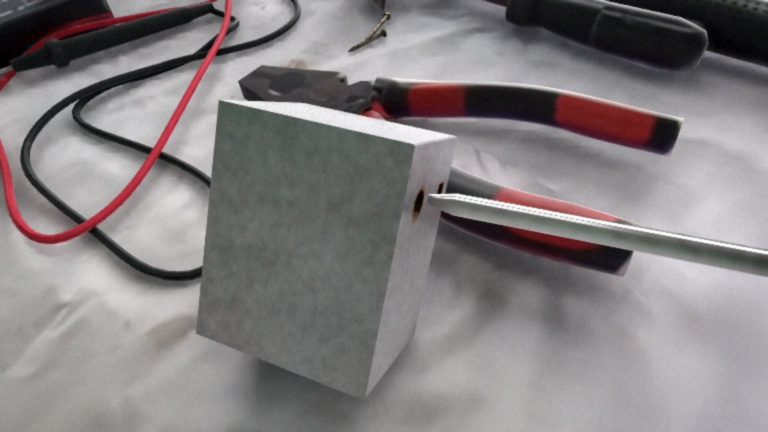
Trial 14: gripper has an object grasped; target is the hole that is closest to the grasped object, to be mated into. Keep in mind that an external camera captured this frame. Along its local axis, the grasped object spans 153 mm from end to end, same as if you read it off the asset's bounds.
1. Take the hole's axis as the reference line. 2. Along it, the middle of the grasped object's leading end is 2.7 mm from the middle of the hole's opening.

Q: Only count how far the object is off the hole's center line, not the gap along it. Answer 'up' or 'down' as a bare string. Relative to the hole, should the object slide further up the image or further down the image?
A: down
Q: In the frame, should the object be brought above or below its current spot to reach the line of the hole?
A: Below
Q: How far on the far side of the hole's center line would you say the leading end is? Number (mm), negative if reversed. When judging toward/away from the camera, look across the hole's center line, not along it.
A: -2.5
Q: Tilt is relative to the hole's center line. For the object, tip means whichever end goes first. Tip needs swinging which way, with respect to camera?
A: Toward the camera.
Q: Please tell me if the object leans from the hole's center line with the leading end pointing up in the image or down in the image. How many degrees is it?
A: down, 4 degrees
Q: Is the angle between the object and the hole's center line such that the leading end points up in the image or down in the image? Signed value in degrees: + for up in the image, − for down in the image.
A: -4
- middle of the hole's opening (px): (418, 204)
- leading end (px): (429, 199)
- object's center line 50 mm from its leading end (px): (675, 245)
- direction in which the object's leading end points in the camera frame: [-0.92, -0.19, 0.35]
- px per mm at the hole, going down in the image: 4.3
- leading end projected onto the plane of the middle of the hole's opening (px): (417, 196)
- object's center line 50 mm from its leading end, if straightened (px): (668, 261)
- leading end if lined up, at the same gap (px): (429, 207)
